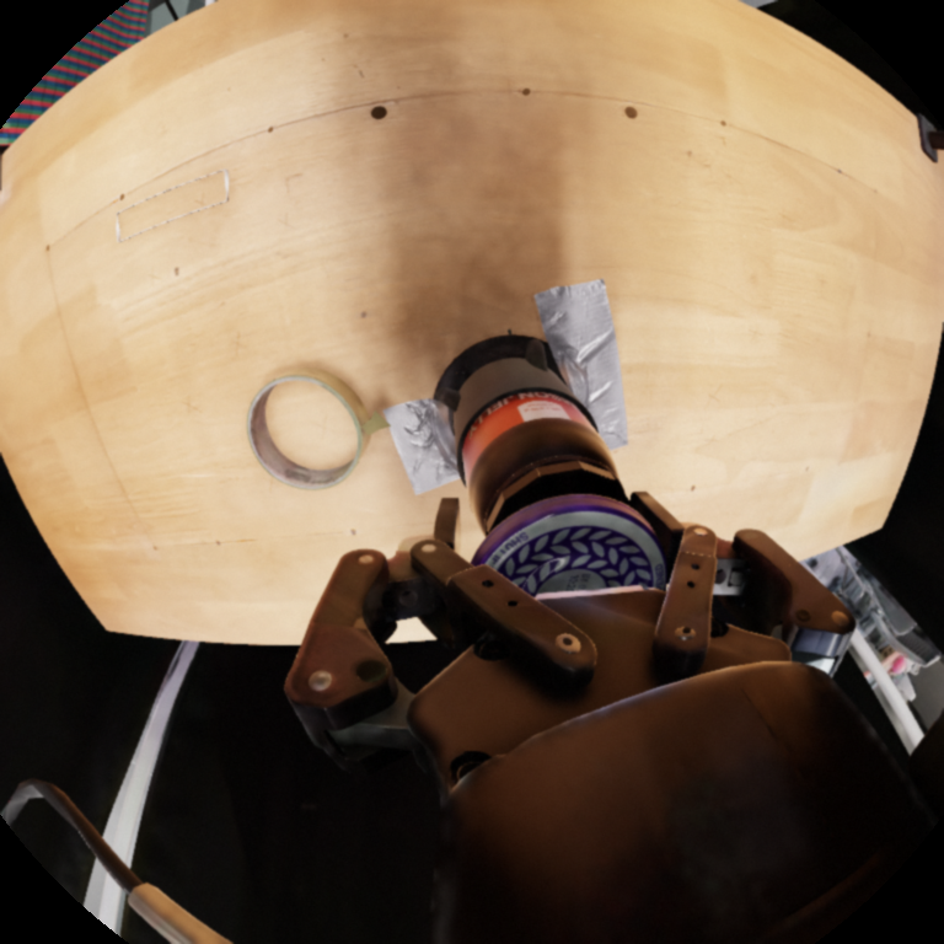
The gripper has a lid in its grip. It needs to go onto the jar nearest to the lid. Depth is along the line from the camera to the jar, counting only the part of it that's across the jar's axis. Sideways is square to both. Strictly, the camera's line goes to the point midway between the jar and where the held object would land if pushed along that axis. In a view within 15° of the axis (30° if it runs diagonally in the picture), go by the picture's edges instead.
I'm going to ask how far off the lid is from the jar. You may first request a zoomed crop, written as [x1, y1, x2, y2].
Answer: [360, 400, 730, 770]
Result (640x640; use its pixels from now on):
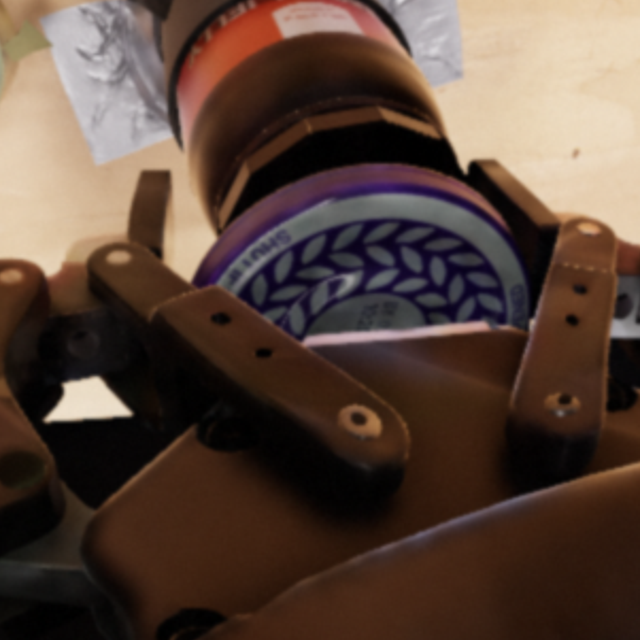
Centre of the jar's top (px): (352, 235)
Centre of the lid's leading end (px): (358, 326)
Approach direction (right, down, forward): [-0.07, -0.49, 0.87]
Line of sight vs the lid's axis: 38 degrees
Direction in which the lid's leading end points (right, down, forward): [0.00, -0.33, 0.95]
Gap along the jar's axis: 31.8 mm
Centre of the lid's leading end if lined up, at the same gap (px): (391, 335)
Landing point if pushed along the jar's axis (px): (322, 225)
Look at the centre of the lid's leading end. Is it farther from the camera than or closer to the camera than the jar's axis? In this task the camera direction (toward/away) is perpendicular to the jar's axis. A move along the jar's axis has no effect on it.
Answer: Closer
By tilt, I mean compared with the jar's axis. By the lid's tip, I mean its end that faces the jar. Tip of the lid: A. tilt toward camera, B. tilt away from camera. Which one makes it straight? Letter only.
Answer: A
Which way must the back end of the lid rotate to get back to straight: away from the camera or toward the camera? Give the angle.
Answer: Away from the camera, 11°
